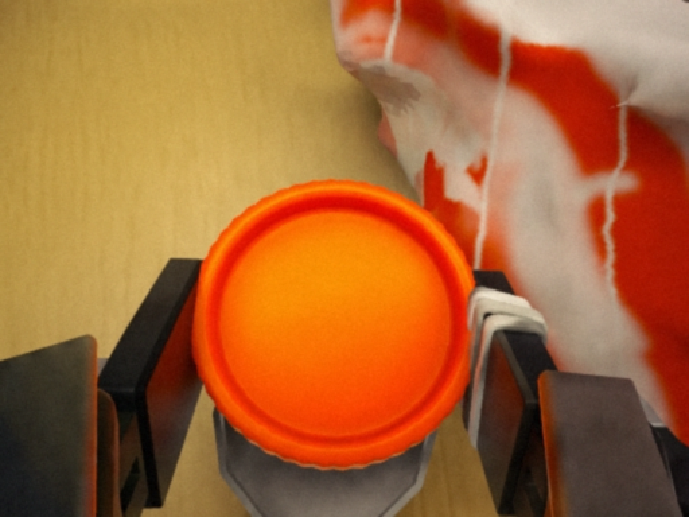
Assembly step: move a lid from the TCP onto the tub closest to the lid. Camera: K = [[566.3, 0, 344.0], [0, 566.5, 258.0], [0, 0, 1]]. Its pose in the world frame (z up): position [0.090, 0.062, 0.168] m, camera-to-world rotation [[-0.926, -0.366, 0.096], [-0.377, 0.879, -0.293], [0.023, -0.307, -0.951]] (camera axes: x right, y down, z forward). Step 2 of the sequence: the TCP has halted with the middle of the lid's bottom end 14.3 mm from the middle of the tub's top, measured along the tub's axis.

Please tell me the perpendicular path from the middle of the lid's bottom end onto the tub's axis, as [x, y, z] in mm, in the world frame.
[-4.7, 16.6, 0.0]
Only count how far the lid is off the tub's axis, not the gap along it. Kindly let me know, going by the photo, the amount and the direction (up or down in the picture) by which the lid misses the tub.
Up, 17.1 mm
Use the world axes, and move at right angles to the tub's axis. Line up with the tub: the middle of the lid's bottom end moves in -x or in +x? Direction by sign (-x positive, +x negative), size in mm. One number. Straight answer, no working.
4.7
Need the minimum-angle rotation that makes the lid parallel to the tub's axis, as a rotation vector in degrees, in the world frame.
[-1, 0, 0]
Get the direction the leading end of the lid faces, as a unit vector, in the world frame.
[0.00, 0.02, -1.00]
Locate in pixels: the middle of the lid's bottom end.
[335, 323]
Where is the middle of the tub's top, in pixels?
[325, 420]
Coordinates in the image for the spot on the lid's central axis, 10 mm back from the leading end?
[336, 310]
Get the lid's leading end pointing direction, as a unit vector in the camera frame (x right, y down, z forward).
[-0.04, 0.33, 0.94]
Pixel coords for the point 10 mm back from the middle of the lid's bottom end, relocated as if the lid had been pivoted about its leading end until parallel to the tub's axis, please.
[336, 311]
